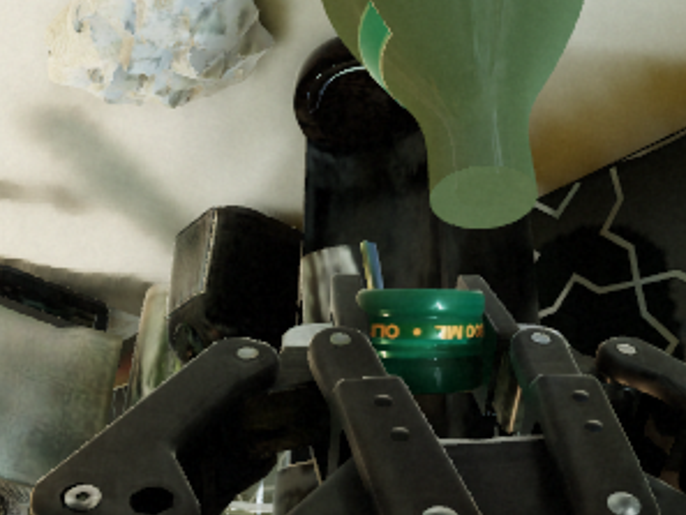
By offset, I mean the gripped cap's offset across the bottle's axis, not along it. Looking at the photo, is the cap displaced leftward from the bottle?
Yes
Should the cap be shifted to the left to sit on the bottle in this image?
No
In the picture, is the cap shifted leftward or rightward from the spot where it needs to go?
It's shifted leftward.
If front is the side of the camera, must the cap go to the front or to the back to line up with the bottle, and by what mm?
To the front, 15.9 mm.
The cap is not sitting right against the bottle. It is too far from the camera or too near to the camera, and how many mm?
Too far from the camera, by 15.9 mm.
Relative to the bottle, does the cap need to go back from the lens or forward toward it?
Forward toward the lens, 15.9 mm.
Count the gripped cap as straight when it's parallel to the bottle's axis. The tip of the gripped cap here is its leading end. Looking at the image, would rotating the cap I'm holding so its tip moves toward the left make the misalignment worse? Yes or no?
No
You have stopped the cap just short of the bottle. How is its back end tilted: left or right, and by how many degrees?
Left, 3°
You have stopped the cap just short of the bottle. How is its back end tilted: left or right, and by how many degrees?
Left, 3°
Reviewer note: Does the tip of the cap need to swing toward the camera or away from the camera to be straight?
The tip needs to swing 26° away from the camera.
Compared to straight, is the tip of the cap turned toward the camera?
Yes
